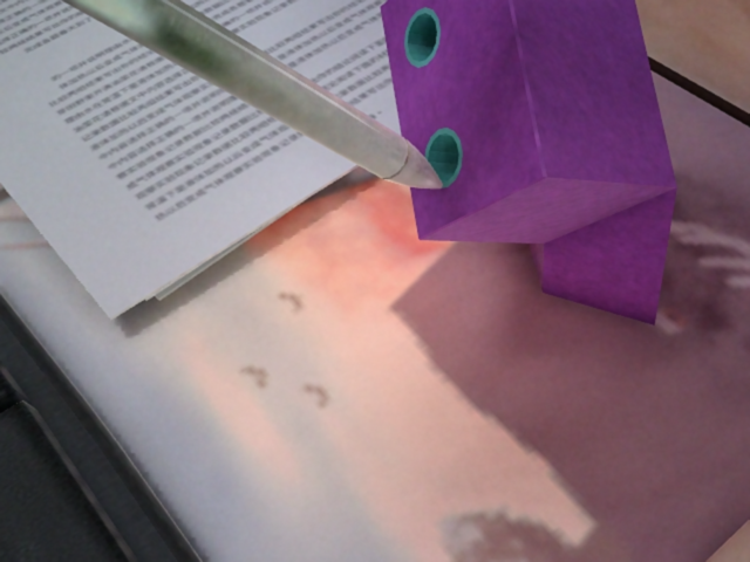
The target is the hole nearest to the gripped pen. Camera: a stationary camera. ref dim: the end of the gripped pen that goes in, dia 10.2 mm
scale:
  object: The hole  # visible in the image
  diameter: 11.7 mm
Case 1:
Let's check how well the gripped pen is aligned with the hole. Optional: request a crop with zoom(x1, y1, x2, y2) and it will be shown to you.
zoom(290, 60, 580, 350)
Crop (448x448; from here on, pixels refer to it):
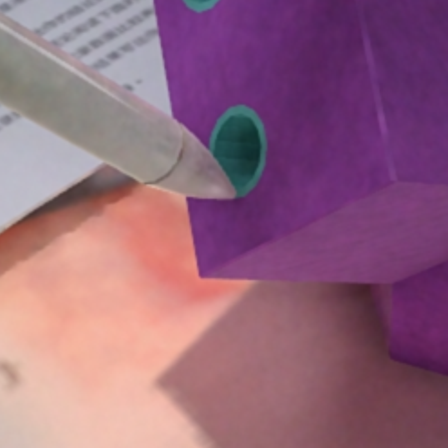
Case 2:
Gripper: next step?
Swing the gripped pen's rear end 18° toward the bottom of the picture and 10° further from the camera, pivoting on its leading end. Shift the gripped pen 0.65 cm toward the top of the picture and 0.66 cm further from the camera. Then slide it straight in.
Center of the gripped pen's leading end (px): (232, 194)
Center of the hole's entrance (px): (236, 151)
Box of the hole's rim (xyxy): [213, 114, 261, 189]
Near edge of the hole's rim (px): (260, 153)
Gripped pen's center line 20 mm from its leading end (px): (146, 144)
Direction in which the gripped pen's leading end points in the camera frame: [0.65, 0.29, 0.71]
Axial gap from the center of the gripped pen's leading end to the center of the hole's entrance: 0.54 cm
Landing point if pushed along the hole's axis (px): (260, 196)
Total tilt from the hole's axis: 21°
